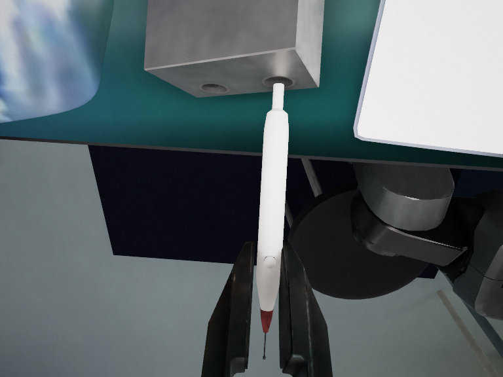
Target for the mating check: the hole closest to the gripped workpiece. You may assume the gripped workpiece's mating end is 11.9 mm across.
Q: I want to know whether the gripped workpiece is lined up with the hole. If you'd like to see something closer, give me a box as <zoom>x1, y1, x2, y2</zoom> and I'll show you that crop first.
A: <zoom>220, 50, 360, 190</zoom>
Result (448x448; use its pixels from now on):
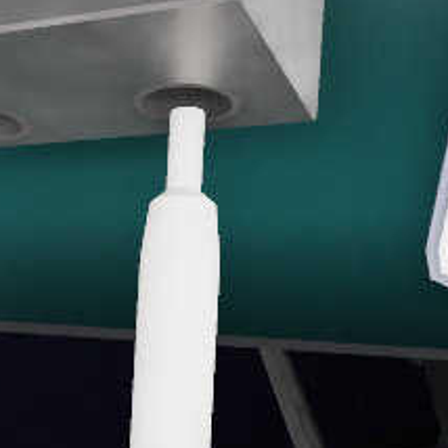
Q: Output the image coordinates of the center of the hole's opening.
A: (186, 104)
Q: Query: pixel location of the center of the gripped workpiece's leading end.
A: (187, 112)
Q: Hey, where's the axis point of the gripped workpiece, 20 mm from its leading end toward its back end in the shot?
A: (180, 244)
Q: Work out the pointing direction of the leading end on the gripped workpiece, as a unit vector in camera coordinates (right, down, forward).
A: [0.06, -1.00, 0.01]
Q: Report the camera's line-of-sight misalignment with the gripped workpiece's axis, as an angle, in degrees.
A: 70
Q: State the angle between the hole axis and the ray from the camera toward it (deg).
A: 70
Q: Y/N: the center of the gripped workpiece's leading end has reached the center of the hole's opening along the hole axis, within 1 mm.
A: Yes
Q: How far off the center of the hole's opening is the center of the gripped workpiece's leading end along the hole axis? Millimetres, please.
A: 0.6 mm
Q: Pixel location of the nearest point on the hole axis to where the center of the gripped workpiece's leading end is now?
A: (186, 108)
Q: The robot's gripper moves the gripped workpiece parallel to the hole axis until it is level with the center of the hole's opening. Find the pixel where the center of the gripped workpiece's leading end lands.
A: (188, 109)
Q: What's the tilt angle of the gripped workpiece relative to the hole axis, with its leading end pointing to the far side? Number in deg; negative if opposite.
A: 1
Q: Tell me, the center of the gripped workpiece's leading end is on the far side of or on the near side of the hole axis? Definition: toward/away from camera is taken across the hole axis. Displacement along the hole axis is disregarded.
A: Far side
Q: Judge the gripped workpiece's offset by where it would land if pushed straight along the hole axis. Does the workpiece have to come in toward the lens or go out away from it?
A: in
